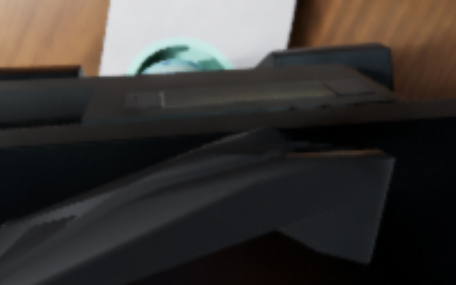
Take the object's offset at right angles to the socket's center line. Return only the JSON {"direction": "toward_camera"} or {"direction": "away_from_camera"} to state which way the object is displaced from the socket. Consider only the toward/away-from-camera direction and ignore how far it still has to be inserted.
{"direction": "away_from_camera"}
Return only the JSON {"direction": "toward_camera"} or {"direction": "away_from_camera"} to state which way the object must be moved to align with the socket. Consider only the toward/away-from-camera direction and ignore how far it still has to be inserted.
{"direction": "toward_camera"}
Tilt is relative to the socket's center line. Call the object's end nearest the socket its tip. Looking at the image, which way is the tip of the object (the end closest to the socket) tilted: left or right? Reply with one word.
left
